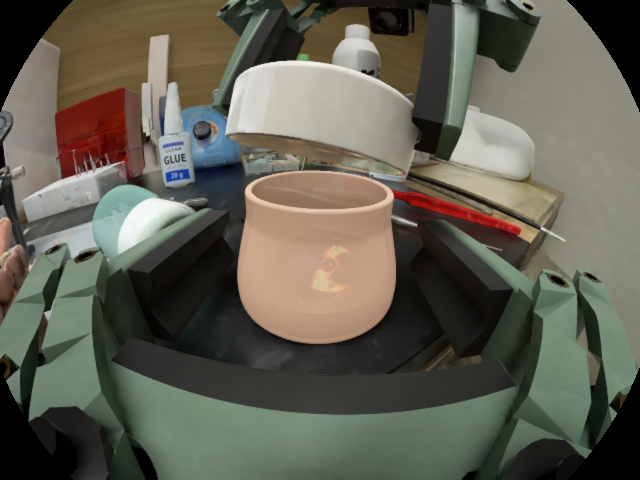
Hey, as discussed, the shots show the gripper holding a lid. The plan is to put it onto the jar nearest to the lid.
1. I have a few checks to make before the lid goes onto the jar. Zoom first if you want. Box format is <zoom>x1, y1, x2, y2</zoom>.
<zoom>160, 0, 480, 320</zoom>
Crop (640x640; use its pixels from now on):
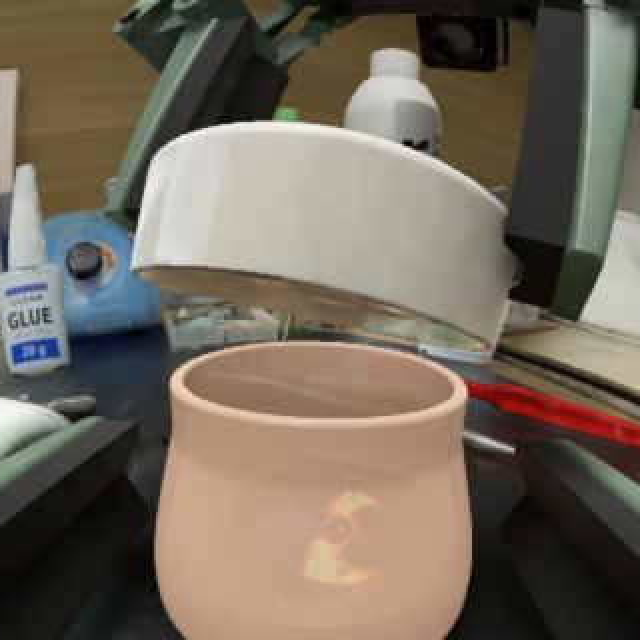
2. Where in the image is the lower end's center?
[311, 309]
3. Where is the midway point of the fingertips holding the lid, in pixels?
[314, 267]
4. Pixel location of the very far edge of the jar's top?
[319, 340]
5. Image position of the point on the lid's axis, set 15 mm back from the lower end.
[332, 220]
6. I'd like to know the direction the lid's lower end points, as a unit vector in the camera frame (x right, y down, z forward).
[-0.21, 0.94, 0.26]
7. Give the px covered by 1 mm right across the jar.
6.0
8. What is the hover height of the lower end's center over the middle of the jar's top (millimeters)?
11 mm
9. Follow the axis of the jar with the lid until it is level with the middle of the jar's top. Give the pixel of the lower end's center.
[309, 373]
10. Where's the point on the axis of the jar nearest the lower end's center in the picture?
[321, 307]
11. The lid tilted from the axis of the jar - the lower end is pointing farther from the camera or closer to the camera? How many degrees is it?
closer, 12°
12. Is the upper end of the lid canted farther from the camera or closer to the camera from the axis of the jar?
farther
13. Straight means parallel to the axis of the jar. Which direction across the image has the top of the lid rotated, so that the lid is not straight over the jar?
Right
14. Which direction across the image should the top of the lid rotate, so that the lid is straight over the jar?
Left
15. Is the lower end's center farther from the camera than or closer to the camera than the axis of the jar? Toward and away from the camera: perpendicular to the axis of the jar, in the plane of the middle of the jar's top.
closer
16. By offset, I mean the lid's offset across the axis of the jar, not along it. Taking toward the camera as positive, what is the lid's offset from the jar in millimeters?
3 mm
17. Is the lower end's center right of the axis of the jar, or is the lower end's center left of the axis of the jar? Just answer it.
left
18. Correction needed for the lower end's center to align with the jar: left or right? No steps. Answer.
right
